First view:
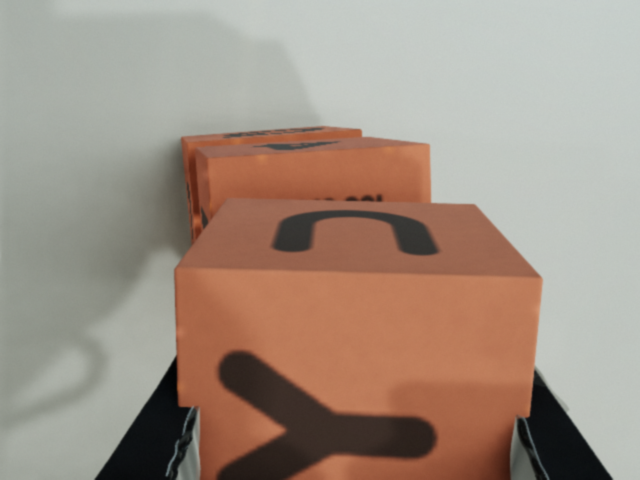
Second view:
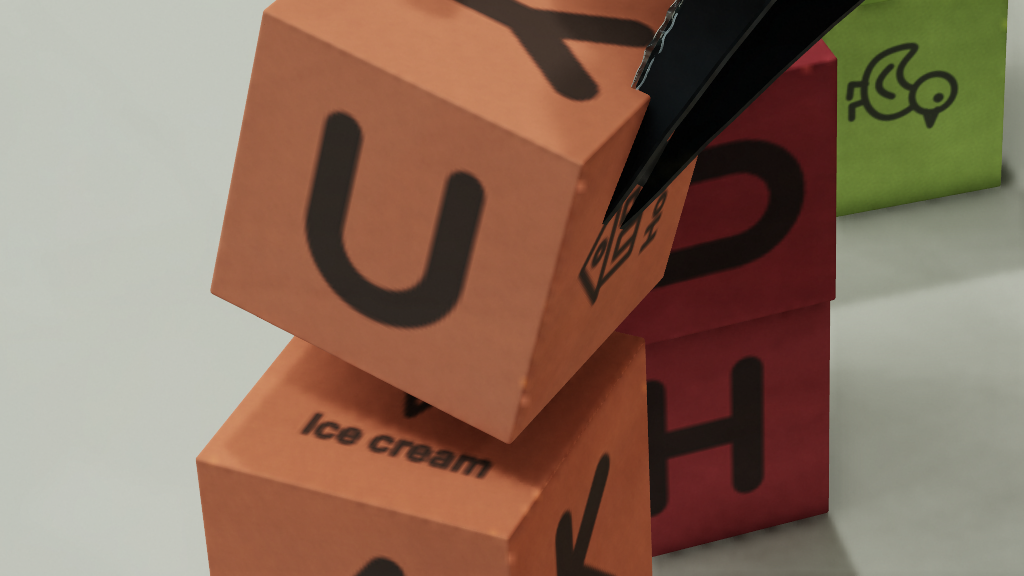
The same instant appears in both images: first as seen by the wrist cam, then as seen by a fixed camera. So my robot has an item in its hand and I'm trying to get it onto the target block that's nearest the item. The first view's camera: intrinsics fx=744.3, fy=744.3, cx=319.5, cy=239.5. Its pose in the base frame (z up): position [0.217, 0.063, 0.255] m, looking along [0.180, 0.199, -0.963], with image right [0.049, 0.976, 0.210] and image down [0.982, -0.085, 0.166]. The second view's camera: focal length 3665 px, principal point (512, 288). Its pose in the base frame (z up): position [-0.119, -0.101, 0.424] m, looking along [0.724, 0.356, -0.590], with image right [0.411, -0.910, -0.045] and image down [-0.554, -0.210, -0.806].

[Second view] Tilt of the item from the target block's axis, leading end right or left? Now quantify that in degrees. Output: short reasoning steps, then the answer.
Leading end at (441, 285)
30 mm back along its center line: (480, 120)
If it were straight, that would be at (428, 112)
The difference has a component of 51.0 px right
At about 7.15 px/mm, that's 51.0 / 7.15 = 7.1 mm
Its back end leans asin(7.1 / 30) = 14° that way, so its leading end points left
Answer: left, 14 deg
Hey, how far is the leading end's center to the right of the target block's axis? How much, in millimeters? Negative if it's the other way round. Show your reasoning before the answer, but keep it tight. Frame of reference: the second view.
Leading end at (441, 285), target block at (423, 396)
Gap along the axis ≈ 13.5 mm
Pushed straight on, it lands at (446, 359)
Its miss has a component of 25.0 px right
Scale that way ≈ 6.85 px/mm
Offset = 25.0 / 6.85 = 3.6 mm
Answer: 3.6
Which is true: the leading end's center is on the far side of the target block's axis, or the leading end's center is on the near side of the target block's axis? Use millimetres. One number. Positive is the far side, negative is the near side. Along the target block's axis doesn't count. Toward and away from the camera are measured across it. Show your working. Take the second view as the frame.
The second view: leading end at (441, 285), target block at (423, 396)
The first view: leading end at (347, 318), target block at (327, 262)
Let g be the gap along the axis, d the offset away from the second view's camera, and s the offset to the right in the second view
s ≈ 3.6 mm
In the second view it looks 15.8 mm out along the axis: 0.79 g + 0.61 d = 15.8
In the first view it looks 10.6 mm out along the axis: 0.29 g + 0.92 d - 0.27 s = 10.6
Solving: g = 13.6 mm, d = 8.3 mm
Answer: 8.3
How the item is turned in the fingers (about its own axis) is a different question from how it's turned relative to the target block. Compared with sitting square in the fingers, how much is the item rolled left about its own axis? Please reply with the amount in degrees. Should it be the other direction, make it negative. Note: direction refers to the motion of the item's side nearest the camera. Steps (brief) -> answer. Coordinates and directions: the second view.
Across its leading end, its midline runs from (296, 213) to (589, 359)
Square in the fingers, that would run from (295, 214) to (589, 359)
So it's rolled about 0°
Answer: 0
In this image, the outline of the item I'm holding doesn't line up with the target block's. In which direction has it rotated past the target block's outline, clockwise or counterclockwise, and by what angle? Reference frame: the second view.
Clockwise, 4°.
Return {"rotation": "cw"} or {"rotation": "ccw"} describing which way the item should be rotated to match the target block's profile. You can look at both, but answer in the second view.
{"rotation": "ccw"}
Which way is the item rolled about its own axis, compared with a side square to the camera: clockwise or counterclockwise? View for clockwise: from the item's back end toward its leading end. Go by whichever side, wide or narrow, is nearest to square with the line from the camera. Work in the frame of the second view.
clockwise
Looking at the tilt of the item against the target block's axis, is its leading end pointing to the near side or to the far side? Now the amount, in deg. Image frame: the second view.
far side, 3 deg
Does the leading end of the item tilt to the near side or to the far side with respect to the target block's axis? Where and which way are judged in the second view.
far side
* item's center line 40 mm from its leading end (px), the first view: (350, 409)
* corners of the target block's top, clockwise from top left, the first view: (205, 156), (431, 142), (436, 357), (222, 383)
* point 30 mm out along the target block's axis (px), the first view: (363, 295)
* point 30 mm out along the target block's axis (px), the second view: (411, 227)
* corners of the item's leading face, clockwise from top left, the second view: (208, 293), (378, 138), (663, 278), (509, 446)
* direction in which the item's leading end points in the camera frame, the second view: [-0.20, 0.77, 0.61]
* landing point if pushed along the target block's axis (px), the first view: (332, 302)
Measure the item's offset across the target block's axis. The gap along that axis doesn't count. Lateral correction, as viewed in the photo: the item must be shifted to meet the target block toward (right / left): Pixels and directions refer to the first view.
Left
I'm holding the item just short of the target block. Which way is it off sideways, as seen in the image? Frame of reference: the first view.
Right.
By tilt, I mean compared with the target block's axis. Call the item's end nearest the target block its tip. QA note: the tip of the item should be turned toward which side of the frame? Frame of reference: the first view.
Left
